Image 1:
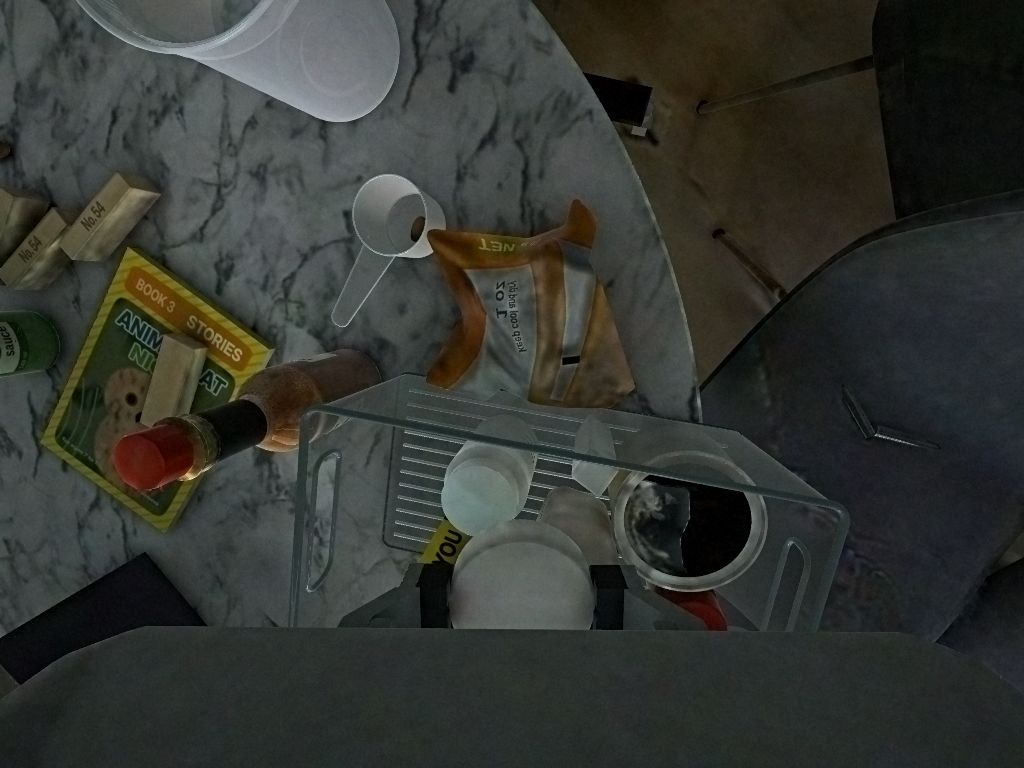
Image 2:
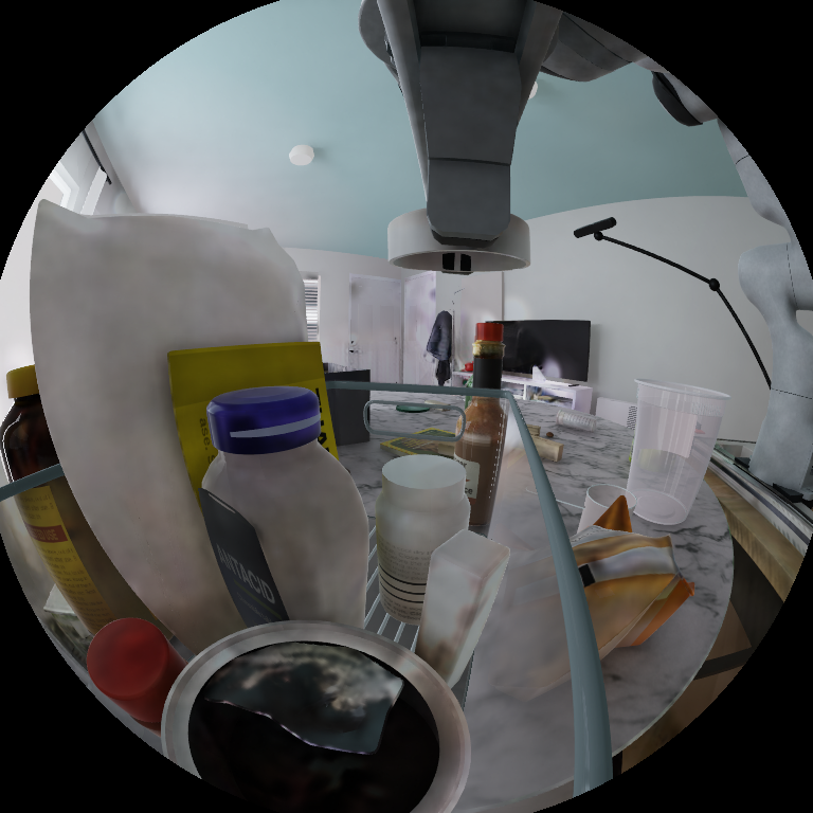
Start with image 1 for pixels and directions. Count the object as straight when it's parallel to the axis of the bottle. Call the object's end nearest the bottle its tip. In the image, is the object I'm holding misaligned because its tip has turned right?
No
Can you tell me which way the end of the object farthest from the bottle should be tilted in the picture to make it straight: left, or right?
Left
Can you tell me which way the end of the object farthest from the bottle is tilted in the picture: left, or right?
Right
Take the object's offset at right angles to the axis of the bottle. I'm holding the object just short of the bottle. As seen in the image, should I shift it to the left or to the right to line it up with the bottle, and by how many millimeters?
To the left, 28 mm
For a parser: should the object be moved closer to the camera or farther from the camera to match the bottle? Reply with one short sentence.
It should be moved farther from the camera.
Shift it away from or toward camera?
Away
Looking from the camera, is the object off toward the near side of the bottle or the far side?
Near side
